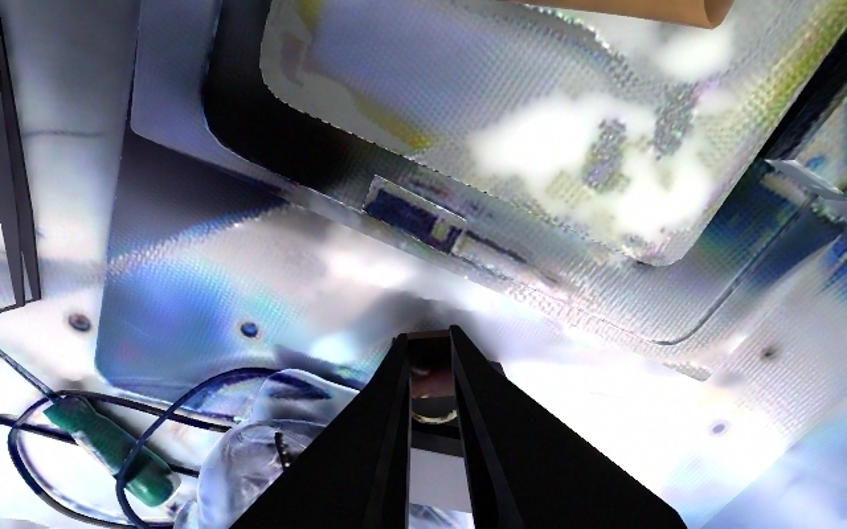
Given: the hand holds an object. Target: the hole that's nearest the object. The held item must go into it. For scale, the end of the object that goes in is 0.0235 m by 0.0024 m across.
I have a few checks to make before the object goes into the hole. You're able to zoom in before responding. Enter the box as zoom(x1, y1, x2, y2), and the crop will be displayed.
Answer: zoom(340, 290, 510, 460)
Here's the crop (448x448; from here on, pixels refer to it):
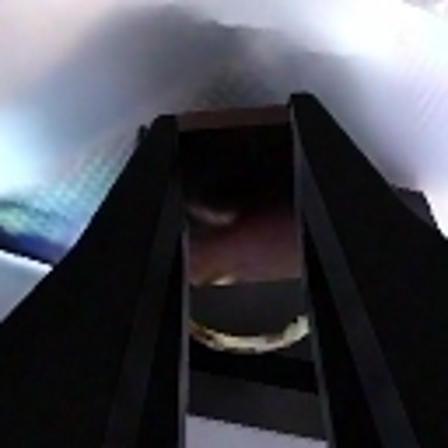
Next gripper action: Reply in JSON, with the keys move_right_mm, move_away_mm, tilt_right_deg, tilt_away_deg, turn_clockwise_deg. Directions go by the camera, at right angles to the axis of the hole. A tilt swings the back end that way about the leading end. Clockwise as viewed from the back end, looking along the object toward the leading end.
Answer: {"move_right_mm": -0.1, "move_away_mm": 0.1, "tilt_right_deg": 16, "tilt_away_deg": 15, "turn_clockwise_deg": 1}
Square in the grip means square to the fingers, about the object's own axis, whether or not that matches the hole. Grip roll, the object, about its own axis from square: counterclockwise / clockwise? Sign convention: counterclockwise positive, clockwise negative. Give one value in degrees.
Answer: 1
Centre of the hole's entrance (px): [246, 364]
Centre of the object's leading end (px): [252, 350]
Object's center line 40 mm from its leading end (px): [236, 156]
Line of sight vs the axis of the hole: 46°
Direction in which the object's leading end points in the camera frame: [0.07, 0.88, 0.47]
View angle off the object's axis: 36°
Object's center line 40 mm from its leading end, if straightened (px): [338, 139]
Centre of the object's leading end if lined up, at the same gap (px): [252, 350]
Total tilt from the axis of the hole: 22°
